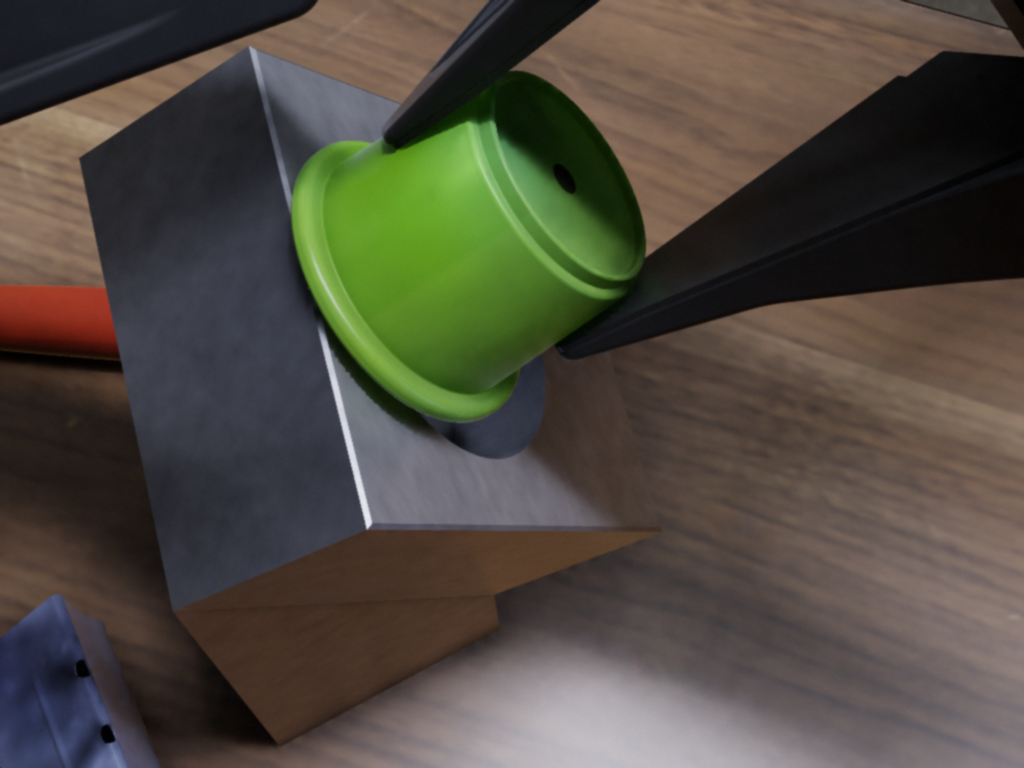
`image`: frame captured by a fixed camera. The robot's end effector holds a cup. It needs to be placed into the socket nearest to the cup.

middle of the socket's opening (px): (454, 315)
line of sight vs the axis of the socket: 60°
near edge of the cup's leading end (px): (324, 322)
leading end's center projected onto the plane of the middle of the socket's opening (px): (392, 290)

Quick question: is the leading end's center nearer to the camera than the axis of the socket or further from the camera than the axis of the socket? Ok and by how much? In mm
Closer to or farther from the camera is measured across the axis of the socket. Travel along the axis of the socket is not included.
14 mm nearer
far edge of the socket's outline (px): (516, 281)

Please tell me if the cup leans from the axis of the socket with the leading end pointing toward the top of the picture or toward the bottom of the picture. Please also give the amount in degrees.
5° down

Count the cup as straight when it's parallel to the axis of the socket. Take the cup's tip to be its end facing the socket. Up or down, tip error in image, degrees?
Down 5°
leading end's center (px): (406, 283)

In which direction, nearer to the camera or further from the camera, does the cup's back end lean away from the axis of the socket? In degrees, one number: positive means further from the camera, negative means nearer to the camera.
-1

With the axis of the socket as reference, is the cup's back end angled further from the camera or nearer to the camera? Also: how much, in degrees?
1° nearer
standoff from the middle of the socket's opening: 3 mm
